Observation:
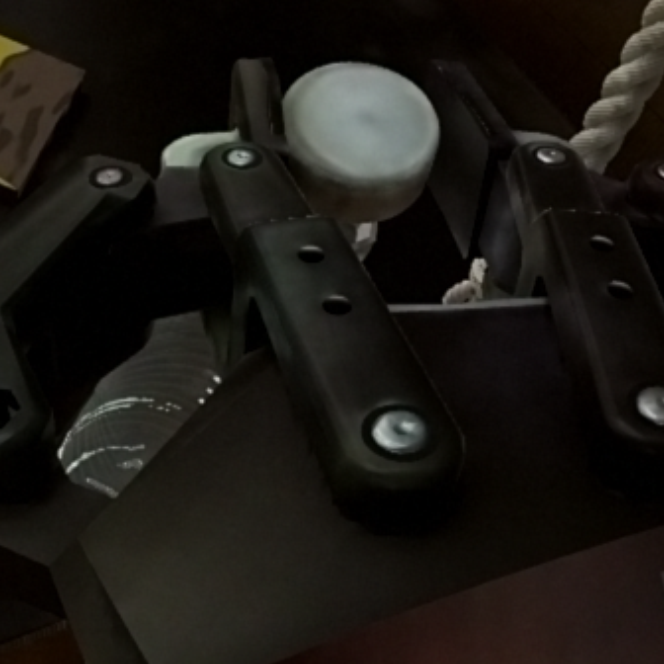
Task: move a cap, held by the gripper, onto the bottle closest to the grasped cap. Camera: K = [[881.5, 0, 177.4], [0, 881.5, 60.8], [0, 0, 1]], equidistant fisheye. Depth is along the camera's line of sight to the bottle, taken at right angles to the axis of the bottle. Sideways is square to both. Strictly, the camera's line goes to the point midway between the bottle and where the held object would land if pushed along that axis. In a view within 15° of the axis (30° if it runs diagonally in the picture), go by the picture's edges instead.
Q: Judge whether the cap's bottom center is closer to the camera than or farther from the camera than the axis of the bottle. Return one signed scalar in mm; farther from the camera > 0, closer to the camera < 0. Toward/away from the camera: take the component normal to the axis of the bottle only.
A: -5.3
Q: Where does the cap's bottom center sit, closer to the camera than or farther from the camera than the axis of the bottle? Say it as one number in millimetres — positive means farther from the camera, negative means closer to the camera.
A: -5.3
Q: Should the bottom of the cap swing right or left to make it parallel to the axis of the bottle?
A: Left
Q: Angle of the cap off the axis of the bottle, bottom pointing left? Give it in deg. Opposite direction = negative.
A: -11
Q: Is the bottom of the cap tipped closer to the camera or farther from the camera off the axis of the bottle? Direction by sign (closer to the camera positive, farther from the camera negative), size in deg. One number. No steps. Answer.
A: -12
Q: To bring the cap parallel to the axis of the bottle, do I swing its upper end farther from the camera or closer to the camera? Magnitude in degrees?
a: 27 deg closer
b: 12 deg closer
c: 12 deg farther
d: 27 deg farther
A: c
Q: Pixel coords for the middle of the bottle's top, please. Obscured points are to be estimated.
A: [327, 206]
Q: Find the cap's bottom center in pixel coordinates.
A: [351, 158]
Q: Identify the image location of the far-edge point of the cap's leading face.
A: [379, 106]
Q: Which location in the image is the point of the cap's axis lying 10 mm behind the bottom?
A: [359, 125]
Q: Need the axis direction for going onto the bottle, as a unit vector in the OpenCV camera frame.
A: [-0.26, 0.72, 0.64]
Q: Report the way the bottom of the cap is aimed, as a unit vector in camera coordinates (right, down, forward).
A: [0.01, 0.69, 0.73]
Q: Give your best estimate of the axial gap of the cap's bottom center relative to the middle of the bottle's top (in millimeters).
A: 18.8
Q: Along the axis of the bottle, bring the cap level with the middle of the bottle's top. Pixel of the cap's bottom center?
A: [314, 219]
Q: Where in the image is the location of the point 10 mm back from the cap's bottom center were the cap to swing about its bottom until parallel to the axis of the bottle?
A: [372, 122]
